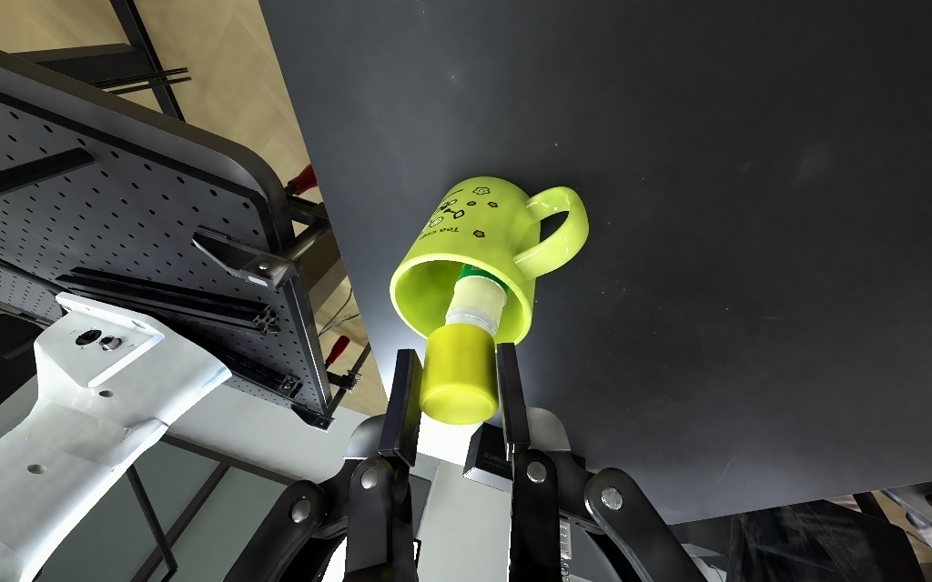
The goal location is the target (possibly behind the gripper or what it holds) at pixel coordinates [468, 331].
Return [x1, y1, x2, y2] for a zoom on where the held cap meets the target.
[410, 270, 580, 440]
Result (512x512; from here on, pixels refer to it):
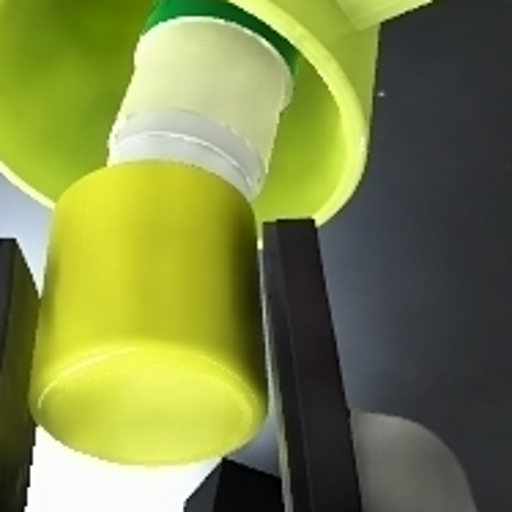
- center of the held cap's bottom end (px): (153, 228)
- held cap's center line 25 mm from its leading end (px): (149, 384)
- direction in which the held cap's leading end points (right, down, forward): [0.01, -0.65, 0.76]
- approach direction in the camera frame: [0.25, -0.69, 0.68]
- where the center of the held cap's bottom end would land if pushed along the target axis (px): (173, 166)
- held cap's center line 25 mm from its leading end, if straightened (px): (103, 386)
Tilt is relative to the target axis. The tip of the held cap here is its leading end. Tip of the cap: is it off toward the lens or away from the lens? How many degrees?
Away from the lens, 7.2°
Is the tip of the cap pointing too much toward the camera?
No
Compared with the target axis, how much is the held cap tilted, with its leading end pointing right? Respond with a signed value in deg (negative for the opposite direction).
-12.8
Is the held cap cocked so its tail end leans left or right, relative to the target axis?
right
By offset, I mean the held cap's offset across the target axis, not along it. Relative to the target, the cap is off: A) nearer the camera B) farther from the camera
A
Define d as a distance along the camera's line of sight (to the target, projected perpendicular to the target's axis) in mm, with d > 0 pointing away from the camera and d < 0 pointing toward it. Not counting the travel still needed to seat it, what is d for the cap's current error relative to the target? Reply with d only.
-4.7
